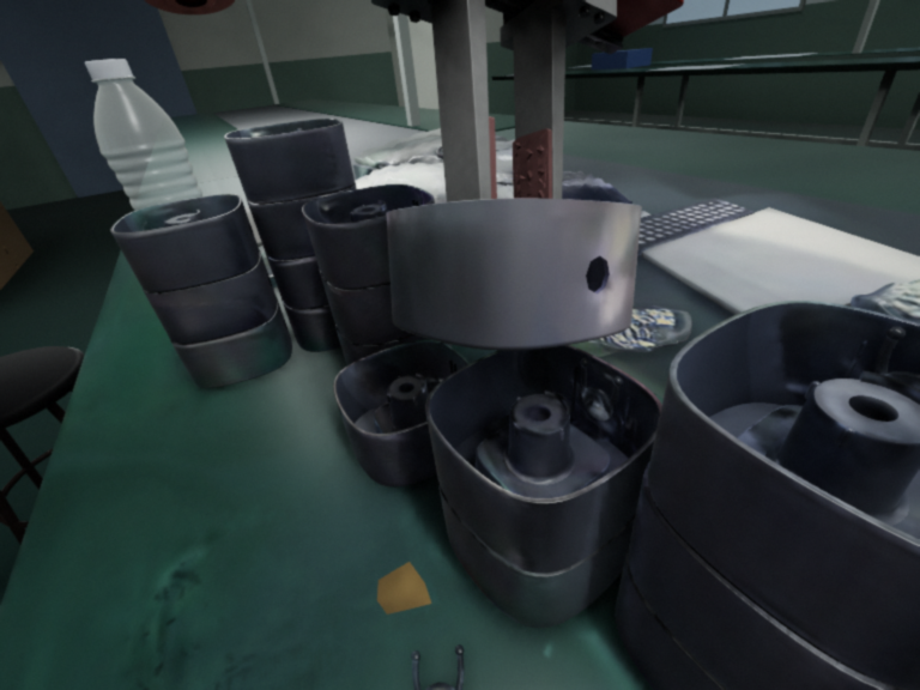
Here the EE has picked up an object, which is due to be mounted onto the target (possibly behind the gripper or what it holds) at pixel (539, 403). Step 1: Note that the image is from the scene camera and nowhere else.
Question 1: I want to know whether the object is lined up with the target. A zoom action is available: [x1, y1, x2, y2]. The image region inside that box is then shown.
[310, 120, 760, 570]
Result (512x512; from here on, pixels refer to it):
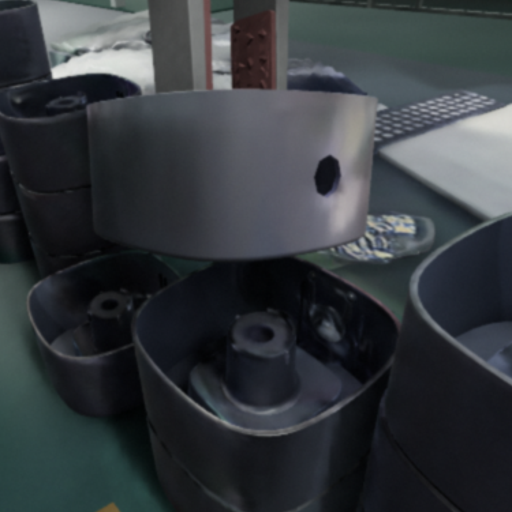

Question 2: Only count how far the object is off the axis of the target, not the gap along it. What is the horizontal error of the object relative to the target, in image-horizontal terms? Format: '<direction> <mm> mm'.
left 12.6 mm
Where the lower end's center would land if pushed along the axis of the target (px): (226, 296)

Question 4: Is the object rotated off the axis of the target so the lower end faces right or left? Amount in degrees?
2° left
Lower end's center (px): (224, 232)

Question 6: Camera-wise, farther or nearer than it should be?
Farther

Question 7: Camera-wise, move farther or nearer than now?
Nearer
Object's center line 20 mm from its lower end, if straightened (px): (222, 179)
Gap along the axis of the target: 28.3 mm

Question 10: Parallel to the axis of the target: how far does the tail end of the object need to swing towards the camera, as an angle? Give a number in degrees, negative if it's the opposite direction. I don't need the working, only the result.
21

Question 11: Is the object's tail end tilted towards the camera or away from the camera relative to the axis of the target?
Away
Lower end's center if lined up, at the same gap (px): (263, 255)
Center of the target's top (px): (261, 322)
